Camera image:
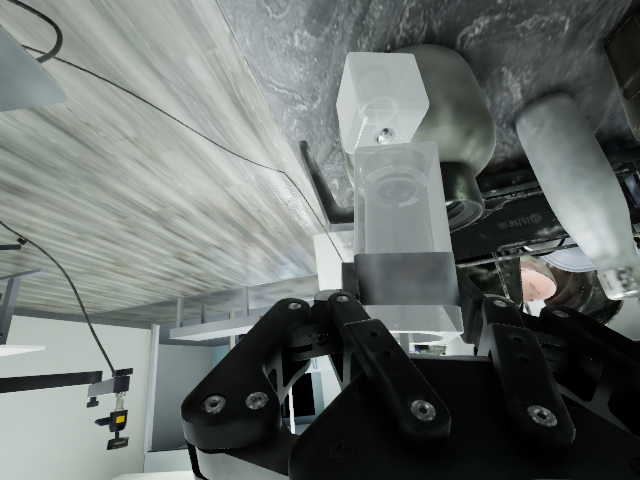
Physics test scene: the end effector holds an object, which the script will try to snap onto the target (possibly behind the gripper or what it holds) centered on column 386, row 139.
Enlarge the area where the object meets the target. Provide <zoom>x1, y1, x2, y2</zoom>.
<zoom>330, 110, 470, 250</zoom>
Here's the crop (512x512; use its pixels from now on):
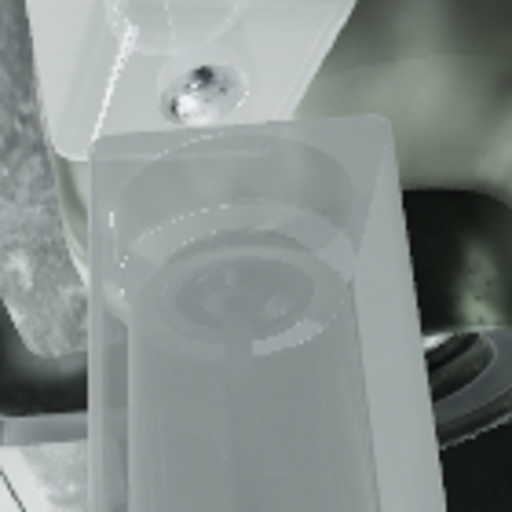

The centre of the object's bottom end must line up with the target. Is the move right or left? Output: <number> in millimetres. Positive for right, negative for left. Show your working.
Leading end at (230, 214), target at (206, 108)
Gap along the axis ≈ 22.4 mm
Pushed straight on, it lands at (204, 111)
Its miss has a component of 2.1 px left
Scale that way ≈ 5.72 px/mm
Offset = 2.1 / 5.72 = 0.4 mm
Answer: 0.4

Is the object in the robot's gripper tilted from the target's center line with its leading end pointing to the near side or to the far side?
Far side

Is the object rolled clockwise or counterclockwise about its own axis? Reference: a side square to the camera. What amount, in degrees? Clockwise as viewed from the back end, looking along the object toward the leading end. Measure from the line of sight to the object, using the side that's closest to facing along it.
5 degrees clockwise

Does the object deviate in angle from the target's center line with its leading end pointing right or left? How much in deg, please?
8 degrees right

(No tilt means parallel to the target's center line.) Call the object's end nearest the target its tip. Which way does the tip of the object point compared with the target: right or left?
Right

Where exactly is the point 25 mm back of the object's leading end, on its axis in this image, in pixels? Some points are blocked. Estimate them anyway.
(238, 336)

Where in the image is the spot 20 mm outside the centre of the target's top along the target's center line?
(228, 200)

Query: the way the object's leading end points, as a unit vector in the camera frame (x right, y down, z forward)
[0.04, -0.91, 0.42]

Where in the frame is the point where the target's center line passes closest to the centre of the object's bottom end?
(231, 212)

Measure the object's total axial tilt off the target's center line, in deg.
10
